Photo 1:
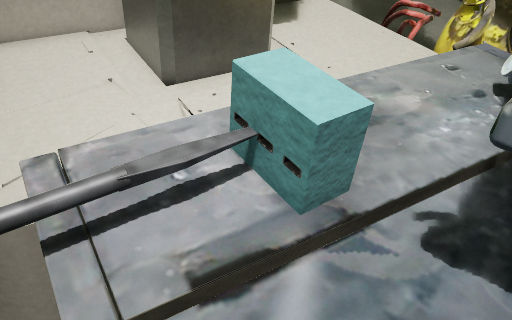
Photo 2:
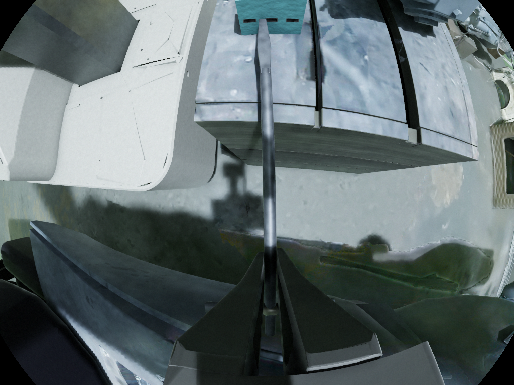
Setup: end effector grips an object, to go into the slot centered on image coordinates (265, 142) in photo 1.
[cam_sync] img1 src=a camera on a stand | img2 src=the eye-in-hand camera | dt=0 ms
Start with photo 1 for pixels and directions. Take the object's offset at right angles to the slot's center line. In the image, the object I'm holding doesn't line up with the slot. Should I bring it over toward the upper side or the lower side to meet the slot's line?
lower

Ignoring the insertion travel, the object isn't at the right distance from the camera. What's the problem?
It's too far from the camera.

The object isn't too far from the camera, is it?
Yes, it is.

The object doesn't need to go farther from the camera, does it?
No, it doesn't.
